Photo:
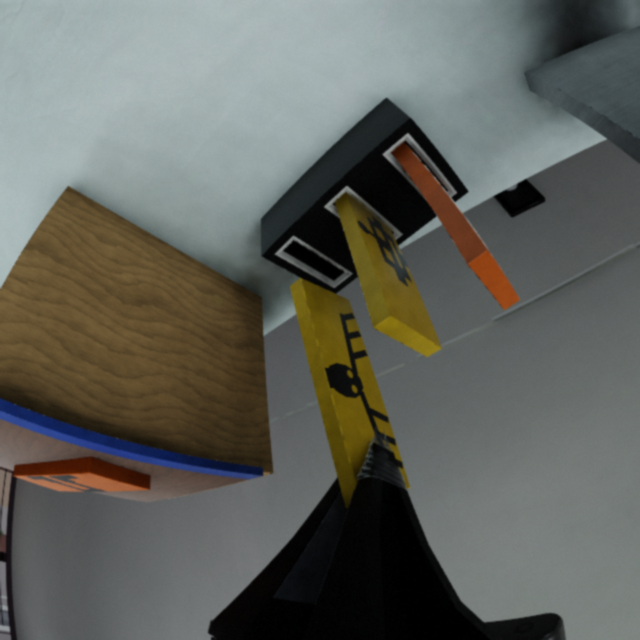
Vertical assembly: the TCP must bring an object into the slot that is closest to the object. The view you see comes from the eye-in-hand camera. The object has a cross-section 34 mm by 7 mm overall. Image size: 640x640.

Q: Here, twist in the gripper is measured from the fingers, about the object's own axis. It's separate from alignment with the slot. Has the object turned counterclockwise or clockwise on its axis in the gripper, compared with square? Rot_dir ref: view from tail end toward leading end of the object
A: clockwise

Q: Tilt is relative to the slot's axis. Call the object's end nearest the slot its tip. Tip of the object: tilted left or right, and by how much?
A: Left by 5°

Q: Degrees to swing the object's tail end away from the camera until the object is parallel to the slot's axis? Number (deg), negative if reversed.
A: -7

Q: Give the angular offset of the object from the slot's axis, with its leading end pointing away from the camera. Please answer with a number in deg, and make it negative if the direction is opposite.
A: -7

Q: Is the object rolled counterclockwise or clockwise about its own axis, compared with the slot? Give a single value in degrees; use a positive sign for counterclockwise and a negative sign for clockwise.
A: -1

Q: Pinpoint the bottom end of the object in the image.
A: (321, 293)

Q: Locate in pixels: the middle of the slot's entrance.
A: (315, 264)

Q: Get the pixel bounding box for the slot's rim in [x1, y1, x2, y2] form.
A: [279, 239, 348, 285]

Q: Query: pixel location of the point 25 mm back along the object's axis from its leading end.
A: (335, 340)

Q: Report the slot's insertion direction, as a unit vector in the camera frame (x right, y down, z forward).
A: [-0.14, -0.79, 0.60]

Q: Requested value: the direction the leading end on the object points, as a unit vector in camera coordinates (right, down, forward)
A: [-0.24, -0.83, 0.50]

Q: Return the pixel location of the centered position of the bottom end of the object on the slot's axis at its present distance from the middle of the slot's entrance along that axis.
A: (321, 292)

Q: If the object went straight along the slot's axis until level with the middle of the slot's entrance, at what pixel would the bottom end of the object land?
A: (315, 264)

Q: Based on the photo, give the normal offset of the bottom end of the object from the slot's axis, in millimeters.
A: 0.1
